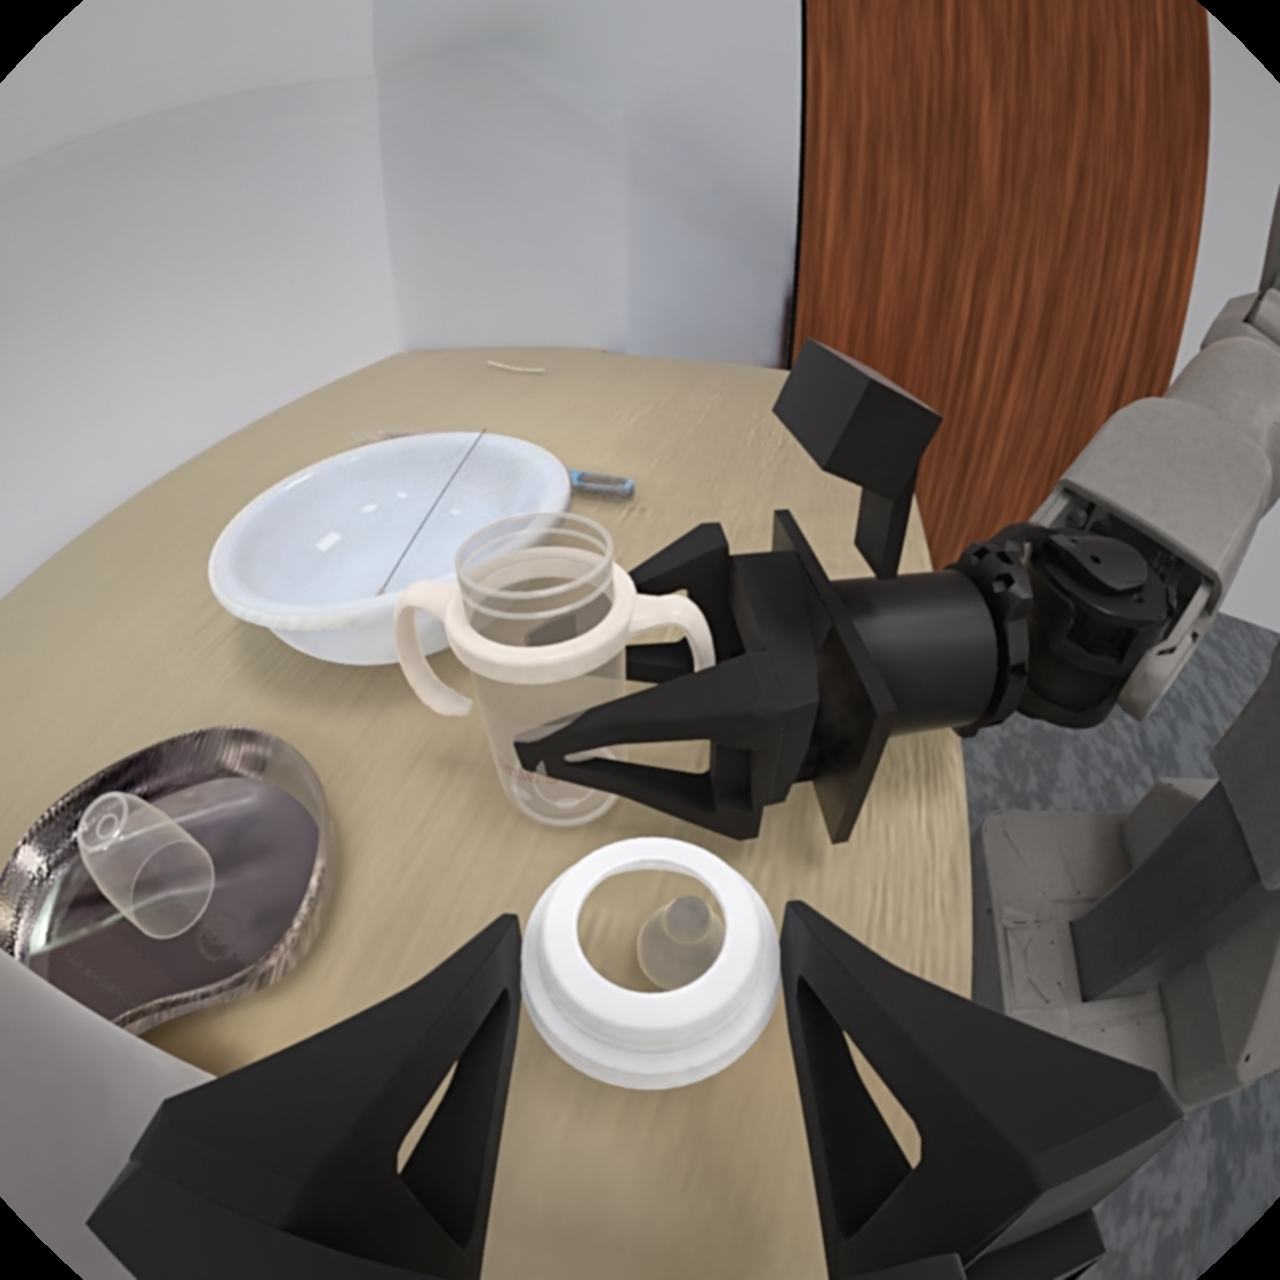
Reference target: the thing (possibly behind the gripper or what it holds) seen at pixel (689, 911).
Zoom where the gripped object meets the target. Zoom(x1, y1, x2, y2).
zoom(480, 760, 880, 1160)
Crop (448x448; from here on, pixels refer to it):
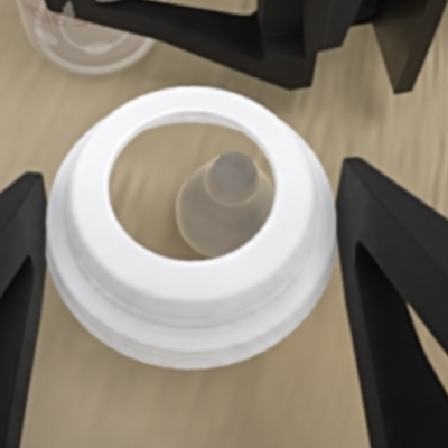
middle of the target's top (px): [234, 170]
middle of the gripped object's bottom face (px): [190, 231]
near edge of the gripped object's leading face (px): [169, 368]
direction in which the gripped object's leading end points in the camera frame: [0.00, 0.77, 0.64]
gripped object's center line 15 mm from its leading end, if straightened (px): [192, 204]
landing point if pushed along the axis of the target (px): [189, 254]
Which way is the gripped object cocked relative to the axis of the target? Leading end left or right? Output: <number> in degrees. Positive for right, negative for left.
0.3
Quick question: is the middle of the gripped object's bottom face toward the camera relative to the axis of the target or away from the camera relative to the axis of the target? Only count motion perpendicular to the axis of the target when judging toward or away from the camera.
toward
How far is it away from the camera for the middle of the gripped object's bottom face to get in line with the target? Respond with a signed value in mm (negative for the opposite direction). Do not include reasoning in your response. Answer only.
20.4
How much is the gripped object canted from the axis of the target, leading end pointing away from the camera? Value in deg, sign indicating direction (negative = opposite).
-0.8
